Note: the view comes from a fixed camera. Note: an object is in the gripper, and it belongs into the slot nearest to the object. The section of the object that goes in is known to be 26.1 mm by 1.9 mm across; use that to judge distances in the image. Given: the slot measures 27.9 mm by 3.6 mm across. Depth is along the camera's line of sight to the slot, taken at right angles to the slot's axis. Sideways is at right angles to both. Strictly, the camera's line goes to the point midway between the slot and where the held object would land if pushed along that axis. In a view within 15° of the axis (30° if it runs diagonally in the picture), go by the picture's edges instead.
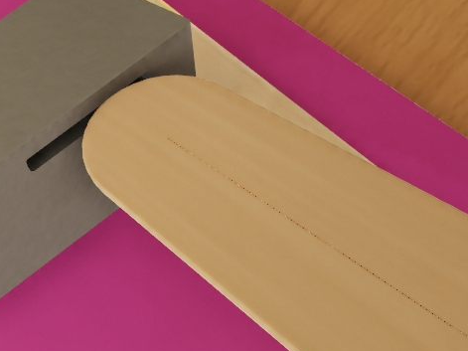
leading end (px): (108, 101)
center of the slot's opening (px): (90, 121)
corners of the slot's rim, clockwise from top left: (24, 160), (149, 69), (152, 83), (31, 173)
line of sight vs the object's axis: 56 degrees
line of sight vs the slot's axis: 50 degrees
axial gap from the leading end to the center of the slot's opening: 1.3 mm
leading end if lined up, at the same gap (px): (94, 124)
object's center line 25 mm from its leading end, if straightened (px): (224, 183)
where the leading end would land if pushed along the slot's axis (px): (103, 97)
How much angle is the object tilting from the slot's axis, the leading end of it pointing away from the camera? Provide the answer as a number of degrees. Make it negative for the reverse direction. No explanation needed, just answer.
-6
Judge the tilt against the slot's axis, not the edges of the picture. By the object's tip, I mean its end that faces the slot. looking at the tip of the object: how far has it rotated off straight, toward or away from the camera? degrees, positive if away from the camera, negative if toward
-6°
